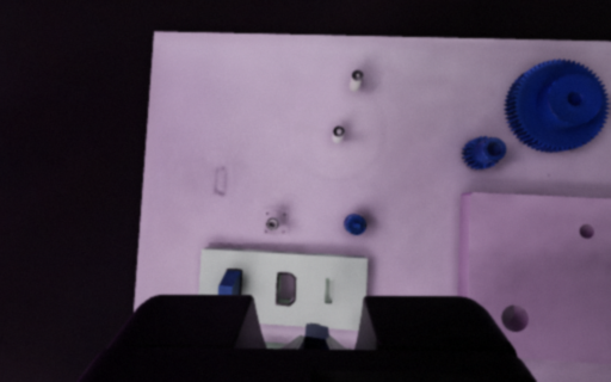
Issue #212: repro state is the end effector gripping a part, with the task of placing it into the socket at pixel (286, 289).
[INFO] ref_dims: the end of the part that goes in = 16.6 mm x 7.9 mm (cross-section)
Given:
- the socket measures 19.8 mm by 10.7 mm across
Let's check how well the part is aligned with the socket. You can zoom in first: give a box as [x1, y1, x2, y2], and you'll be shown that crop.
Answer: [240, 242, 380, 382]
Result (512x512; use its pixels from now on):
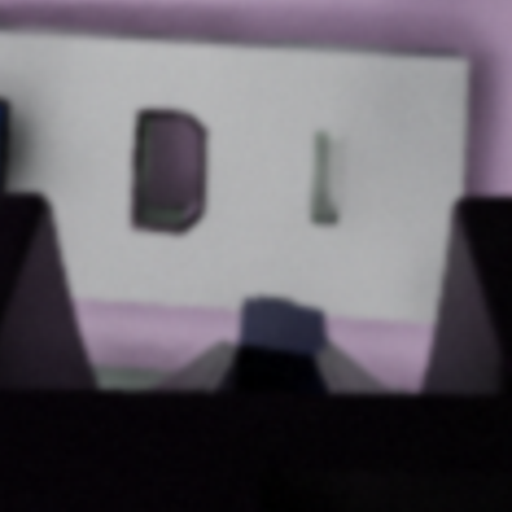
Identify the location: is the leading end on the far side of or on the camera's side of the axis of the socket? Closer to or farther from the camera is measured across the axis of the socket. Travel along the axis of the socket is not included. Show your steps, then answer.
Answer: Leading end at (275, 354), socket at (169, 171)
Gap along the axis ≈ 33.9 mm
Pushed straight in, it lands at (277, 268)
Its miss has a component of 73.6 px away from the camera
Scale that way ≈ 5.4 px/mm
Offset = 73.6 / 5.4 = 13.6 mm
Answer: Far side
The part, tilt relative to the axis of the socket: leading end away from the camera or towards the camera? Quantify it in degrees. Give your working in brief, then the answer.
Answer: If it were straight, the part would be seen about 25° from end-on
It's seen about 21° from end-on
Its rear end leans 25 - 21 = 4° towards the camera, so its leading end points away from the camera
Answer: 4° away
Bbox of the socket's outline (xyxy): [139, 117, 199, 225]
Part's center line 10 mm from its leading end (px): (274, 381)
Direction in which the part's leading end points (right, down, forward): [0.04, 0.11, 0.99]
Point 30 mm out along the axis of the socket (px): (148, 227)
